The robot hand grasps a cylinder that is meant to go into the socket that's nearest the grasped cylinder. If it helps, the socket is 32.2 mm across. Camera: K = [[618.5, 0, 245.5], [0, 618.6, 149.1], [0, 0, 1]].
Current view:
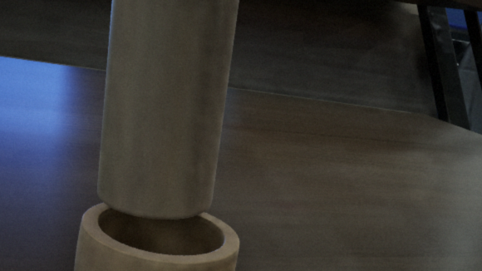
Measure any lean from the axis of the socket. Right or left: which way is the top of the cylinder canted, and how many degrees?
Left, 3 degrees
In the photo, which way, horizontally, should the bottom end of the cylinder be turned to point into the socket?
Left
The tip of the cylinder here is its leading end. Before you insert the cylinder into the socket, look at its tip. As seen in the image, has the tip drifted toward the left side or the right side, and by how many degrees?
The right side, 3 degrees
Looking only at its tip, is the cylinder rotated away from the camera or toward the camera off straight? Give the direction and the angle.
Away from the camera, 3°
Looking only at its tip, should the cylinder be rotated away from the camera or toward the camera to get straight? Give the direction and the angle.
Toward the camera, 3°
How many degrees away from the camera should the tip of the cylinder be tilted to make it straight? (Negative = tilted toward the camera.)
-3°
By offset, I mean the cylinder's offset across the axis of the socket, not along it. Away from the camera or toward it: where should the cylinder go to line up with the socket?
Toward it
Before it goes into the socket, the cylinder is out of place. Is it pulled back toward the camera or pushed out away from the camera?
Pushed out
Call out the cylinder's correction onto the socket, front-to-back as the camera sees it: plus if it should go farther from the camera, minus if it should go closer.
-3.0 mm
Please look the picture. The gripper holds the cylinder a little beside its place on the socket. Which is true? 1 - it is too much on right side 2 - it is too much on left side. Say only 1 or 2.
2
